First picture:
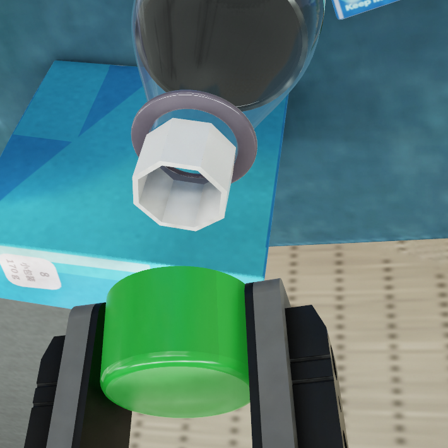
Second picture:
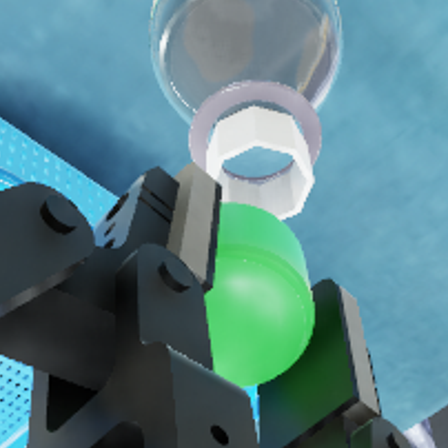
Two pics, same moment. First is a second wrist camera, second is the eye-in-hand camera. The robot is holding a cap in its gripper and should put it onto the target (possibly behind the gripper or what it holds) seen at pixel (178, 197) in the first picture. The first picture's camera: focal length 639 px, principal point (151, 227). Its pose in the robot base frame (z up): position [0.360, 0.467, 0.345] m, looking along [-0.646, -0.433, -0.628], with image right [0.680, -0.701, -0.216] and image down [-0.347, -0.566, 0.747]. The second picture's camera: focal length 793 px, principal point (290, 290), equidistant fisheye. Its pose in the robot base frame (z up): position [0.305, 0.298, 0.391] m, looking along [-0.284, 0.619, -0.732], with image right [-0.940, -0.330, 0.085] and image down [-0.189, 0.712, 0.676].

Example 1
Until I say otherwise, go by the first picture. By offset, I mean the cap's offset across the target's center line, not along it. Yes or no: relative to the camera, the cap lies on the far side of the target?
No
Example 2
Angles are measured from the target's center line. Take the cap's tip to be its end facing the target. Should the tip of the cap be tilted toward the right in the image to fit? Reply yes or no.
yes
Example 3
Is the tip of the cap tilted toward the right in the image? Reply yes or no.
no
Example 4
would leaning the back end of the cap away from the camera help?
no
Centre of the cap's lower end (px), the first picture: (180, 304)
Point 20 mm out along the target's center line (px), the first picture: (162, 260)
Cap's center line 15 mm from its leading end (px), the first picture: (180, 374)
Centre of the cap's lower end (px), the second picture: (228, 272)
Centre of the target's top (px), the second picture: (259, 185)
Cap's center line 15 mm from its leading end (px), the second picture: (229, 313)
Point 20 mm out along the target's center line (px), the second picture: (265, 238)
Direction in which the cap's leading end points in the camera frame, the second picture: [-0.08, -0.51, 0.86]
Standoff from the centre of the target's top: 35 mm
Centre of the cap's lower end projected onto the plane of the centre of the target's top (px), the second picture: (224, 174)
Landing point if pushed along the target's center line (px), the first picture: (207, 185)
